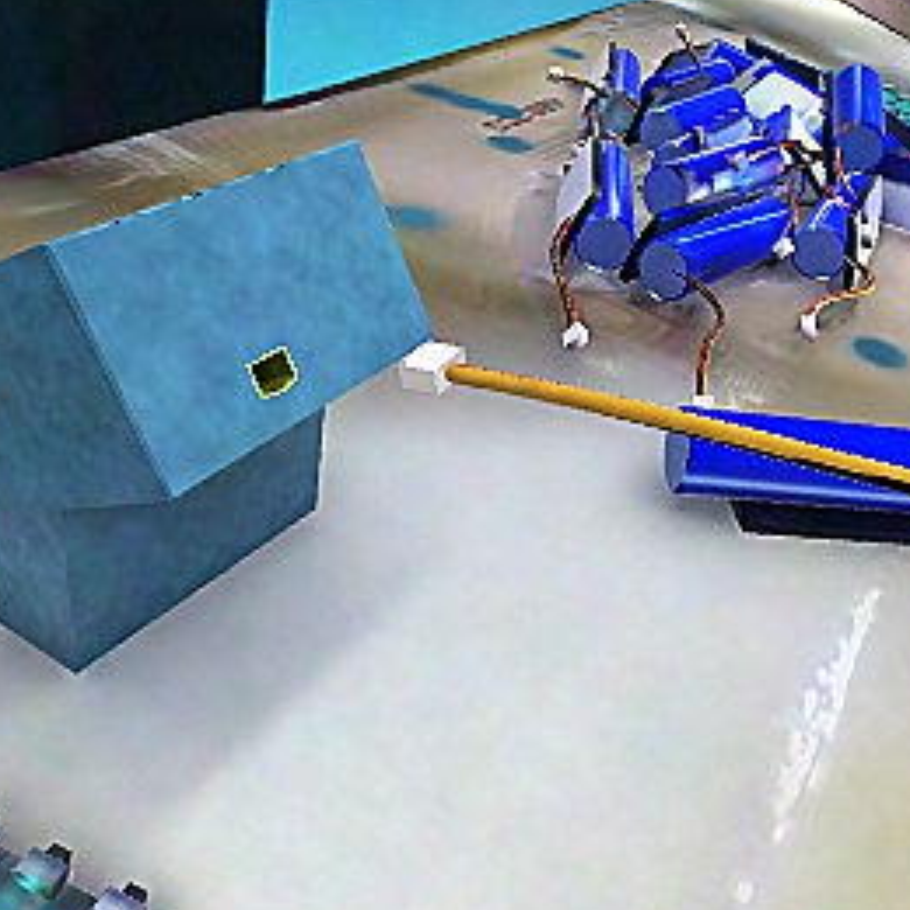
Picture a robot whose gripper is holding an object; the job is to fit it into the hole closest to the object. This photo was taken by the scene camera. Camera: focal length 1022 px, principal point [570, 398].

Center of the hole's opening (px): [274, 373]
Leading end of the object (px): [414, 366]
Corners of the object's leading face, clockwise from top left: [395, 363], [425, 341], [433, 368], [403, 391]
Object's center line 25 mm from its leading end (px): [607, 385]
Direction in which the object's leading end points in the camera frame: [-0.85, -0.09, 0.52]
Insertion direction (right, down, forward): [-0.80, 0.11, 0.59]
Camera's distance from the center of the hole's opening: 14.8 cm
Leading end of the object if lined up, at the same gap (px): [457, 338]
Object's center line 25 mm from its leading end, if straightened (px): [595, 334]
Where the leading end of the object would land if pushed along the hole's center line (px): [229, 398]
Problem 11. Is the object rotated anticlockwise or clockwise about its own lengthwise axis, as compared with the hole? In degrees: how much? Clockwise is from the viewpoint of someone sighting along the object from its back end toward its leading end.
5° anticlockwise
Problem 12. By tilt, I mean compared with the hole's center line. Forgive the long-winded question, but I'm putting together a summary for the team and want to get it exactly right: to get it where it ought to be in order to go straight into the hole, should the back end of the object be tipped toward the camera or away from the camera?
Toward
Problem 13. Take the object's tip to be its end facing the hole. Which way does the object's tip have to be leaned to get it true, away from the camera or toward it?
Away
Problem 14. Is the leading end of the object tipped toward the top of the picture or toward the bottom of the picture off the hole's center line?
Up
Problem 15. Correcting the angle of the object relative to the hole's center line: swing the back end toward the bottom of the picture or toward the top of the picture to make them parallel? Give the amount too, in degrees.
12° up
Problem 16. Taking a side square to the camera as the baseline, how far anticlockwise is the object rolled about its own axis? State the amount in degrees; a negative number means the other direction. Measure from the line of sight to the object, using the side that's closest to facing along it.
31
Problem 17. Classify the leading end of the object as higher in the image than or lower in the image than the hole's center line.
Lower
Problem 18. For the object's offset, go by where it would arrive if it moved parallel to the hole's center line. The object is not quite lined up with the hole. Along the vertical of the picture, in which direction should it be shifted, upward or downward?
Upward
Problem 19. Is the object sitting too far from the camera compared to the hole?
No
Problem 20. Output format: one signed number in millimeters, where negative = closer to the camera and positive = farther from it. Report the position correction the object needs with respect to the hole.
8
